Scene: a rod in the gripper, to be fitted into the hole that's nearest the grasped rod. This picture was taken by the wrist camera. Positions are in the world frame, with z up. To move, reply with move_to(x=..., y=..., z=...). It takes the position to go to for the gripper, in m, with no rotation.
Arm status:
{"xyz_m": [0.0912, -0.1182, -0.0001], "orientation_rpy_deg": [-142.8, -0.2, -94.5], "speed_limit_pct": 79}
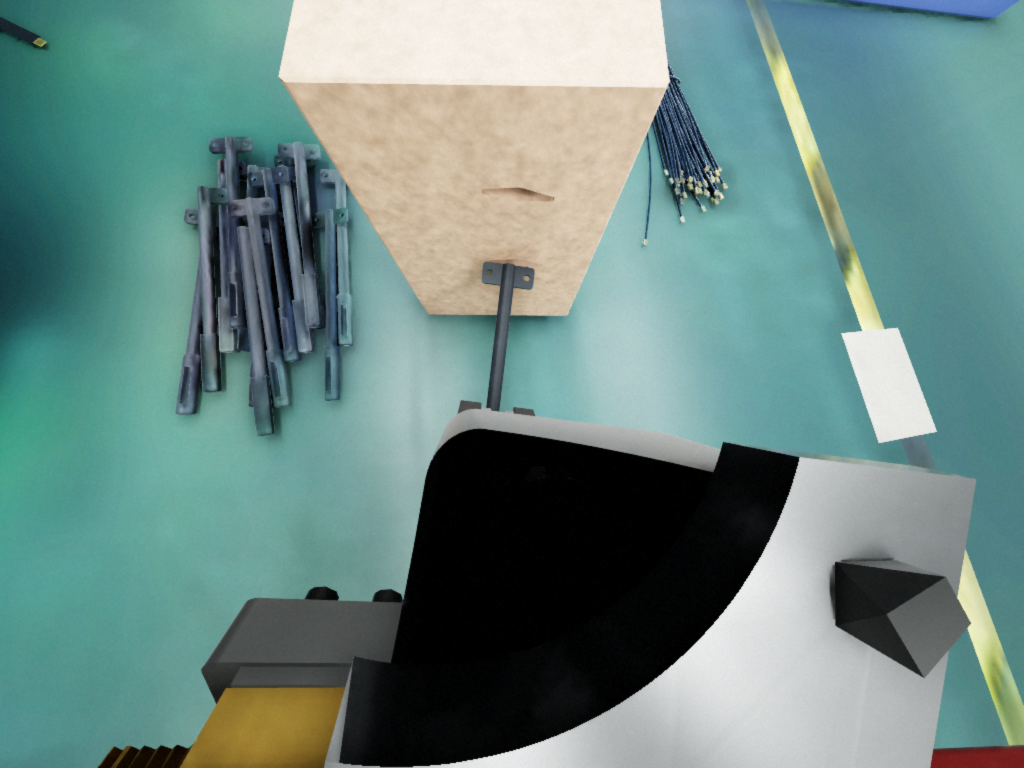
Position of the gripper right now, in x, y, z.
[0.0912, -0.1182, -0.0001]
